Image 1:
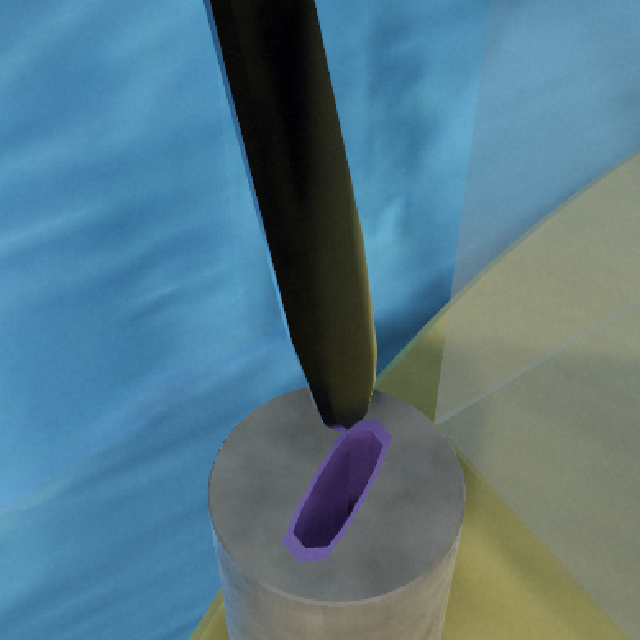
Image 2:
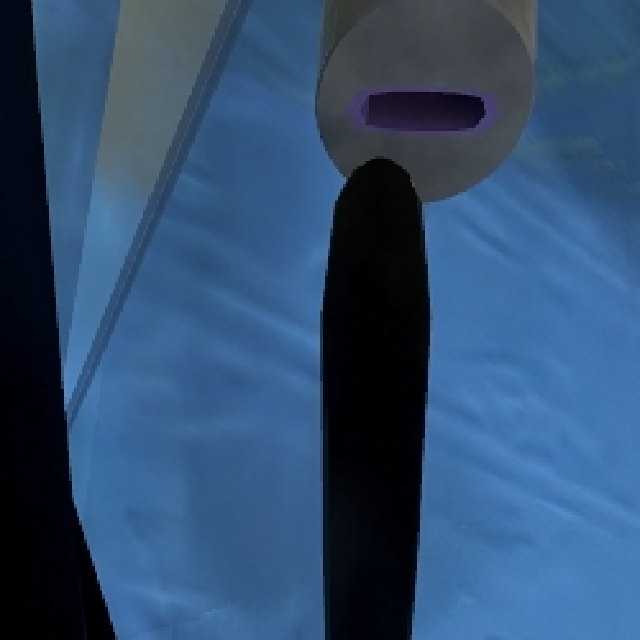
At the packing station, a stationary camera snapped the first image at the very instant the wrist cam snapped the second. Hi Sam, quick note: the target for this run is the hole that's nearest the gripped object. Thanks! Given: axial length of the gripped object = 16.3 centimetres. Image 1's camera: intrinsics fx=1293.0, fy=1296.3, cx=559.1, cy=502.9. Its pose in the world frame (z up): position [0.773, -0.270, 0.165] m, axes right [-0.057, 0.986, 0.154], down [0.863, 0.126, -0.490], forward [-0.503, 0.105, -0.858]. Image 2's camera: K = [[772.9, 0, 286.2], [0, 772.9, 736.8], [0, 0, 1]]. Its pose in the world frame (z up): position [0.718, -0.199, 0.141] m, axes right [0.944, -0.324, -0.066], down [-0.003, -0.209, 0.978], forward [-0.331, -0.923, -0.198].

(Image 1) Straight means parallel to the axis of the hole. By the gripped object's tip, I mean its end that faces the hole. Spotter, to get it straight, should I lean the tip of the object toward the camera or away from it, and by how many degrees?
Away from the camera, 3°

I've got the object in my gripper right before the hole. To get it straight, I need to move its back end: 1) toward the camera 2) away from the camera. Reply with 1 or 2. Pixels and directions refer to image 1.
1

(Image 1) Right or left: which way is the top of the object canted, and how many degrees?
Left, 8 degrees

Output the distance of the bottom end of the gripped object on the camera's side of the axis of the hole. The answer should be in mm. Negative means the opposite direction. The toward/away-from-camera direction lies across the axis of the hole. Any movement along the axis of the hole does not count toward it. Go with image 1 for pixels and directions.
-4.9

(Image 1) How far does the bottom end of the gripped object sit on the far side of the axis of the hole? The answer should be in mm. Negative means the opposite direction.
4.9
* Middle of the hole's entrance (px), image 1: (339, 487)
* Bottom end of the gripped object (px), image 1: (353, 411)
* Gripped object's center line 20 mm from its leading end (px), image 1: (327, 282)
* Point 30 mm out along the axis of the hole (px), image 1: (341, 318)
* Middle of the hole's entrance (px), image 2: (422, 111)
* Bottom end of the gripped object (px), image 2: (380, 165)
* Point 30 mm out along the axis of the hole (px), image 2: (414, 313)
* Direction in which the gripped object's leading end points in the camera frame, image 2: [0.06, -1.00, 0.05]
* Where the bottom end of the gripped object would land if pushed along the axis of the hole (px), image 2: (383, 116)
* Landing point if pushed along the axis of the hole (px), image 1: (352, 449)
